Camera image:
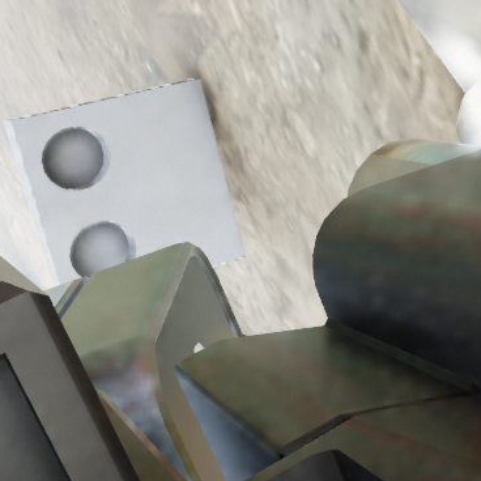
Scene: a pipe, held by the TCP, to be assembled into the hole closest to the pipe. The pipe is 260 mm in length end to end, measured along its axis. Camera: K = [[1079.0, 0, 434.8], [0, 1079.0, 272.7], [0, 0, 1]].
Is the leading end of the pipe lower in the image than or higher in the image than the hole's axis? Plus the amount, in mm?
Lower, 3.3 mm
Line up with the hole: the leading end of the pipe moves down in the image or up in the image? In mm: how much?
Up, 3.3 mm
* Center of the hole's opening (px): (76, 158)
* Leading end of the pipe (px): (406, 201)
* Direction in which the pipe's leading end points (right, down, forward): [-0.46, -0.17, 0.87]
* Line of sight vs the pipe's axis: 27 degrees
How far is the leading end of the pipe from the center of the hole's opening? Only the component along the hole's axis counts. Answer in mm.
Unclear from nearly end-on: roughly 247 to 295 mm. A look from the side would settle it.
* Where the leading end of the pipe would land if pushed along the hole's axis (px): (68, 166)
